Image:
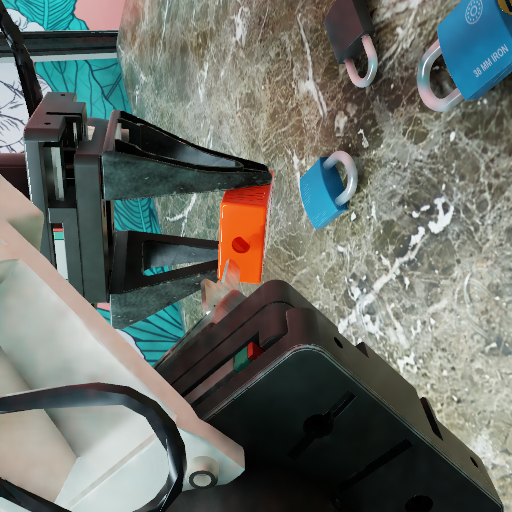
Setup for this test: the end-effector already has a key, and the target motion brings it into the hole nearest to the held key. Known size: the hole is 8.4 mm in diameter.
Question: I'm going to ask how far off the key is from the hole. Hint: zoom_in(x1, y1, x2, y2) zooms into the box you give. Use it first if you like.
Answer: zoom_in(180, 220, 280, 320)
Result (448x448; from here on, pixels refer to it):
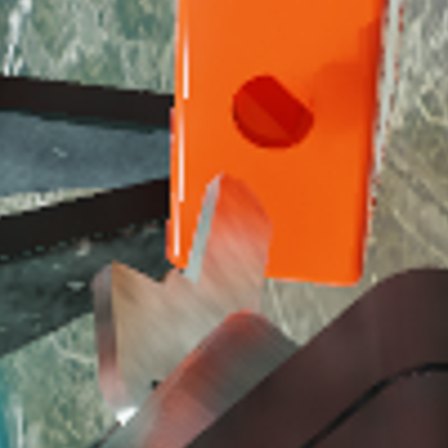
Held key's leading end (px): (242, 194)
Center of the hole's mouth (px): (273, 112)
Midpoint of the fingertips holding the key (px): (249, 392)
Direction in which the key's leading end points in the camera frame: [0.05, -0.36, 0.93]
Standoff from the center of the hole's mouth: 11 mm
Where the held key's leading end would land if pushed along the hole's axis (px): (257, 138)
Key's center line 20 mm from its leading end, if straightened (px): (213, 304)
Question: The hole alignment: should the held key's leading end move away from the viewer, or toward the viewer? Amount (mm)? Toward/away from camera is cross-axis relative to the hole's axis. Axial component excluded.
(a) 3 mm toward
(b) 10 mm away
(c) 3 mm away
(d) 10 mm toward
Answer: a
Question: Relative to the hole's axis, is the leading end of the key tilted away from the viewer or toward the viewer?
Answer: Away
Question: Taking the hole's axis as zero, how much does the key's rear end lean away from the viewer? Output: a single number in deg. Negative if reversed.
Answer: -8
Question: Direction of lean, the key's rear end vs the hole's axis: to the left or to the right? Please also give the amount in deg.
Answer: 1° right
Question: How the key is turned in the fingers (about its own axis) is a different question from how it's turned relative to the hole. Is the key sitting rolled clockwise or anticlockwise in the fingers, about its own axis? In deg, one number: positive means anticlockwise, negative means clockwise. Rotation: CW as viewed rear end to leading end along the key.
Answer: -3
